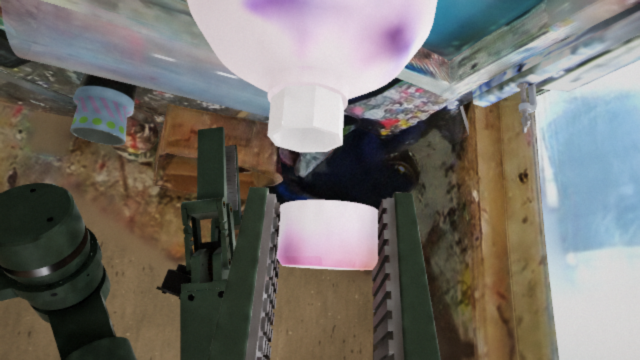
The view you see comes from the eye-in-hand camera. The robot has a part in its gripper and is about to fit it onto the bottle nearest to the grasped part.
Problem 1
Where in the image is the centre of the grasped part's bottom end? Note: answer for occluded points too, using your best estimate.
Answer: (329, 209)
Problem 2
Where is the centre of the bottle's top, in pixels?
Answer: (305, 140)
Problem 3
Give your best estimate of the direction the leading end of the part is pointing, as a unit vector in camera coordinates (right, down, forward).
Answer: [0.05, -0.96, 0.26]
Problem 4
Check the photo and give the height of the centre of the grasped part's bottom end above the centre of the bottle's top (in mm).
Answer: 20.7
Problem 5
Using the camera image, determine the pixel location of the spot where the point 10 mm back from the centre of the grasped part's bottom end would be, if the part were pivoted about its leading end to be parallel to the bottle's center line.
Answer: (327, 245)
